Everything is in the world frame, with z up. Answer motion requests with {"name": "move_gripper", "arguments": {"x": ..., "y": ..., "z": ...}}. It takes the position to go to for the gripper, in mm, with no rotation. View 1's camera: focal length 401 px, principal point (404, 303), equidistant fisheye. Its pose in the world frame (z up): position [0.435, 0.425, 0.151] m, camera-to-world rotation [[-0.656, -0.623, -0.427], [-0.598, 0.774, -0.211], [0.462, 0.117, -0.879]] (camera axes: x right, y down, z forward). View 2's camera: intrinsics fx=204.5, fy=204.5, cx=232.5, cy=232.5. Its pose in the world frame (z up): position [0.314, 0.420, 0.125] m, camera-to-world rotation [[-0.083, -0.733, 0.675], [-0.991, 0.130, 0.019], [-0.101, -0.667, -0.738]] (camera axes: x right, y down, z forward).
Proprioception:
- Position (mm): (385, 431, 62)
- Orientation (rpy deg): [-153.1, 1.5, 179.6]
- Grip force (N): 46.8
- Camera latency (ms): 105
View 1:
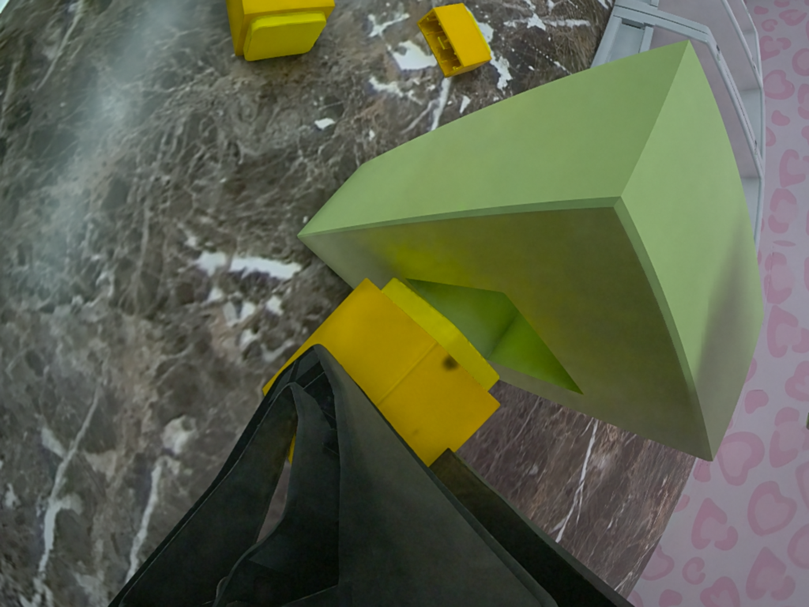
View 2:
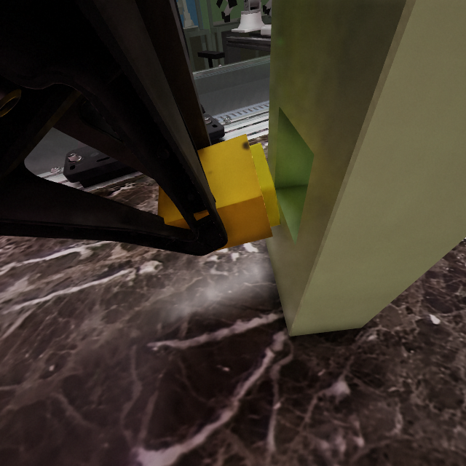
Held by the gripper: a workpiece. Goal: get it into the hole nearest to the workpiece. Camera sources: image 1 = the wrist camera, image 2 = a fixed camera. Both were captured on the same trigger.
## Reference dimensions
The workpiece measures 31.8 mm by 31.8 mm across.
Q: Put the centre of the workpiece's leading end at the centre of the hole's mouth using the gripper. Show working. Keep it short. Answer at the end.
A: Now at (385, 431, 62)
Move by (-7, -4, 7)
x: 385 - 7 = 378
y: 431 - 4 = 427
z: 62 + 7 = 69
Answer: {"name": "move_gripper", "arguments": {"x": 378, "y": 427, "z": 69}}

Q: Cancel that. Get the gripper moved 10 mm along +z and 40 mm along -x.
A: {"name": "move_gripper", "arguments": {"x": 345, "y": 431, "z": 72}}
